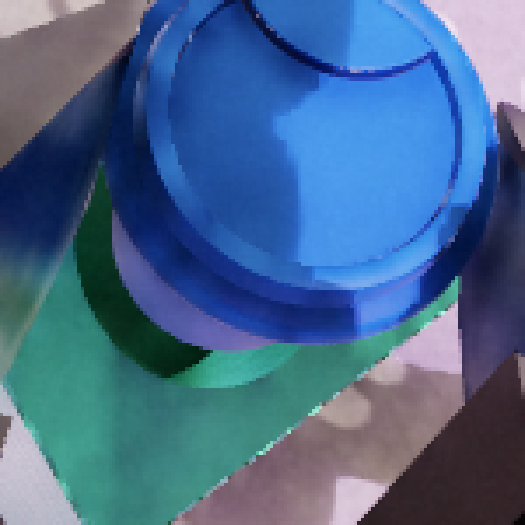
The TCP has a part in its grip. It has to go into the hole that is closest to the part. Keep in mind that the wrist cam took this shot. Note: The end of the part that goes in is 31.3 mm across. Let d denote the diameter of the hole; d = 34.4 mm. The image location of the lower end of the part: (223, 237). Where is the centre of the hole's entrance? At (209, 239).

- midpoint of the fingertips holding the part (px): (303, 91)
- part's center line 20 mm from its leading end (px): (260, 190)
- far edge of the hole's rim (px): (335, 217)
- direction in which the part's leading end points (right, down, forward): [-0.15, 0.44, 0.88]
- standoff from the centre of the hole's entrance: 4.6 mm
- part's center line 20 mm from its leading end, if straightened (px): (294, 224)
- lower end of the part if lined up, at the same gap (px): (223, 236)
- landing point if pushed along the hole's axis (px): (209, 239)
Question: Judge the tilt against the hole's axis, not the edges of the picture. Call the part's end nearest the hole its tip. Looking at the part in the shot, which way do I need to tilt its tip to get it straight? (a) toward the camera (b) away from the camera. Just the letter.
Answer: a
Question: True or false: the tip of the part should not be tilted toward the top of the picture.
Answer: False
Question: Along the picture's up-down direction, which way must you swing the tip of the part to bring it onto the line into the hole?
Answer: Upward
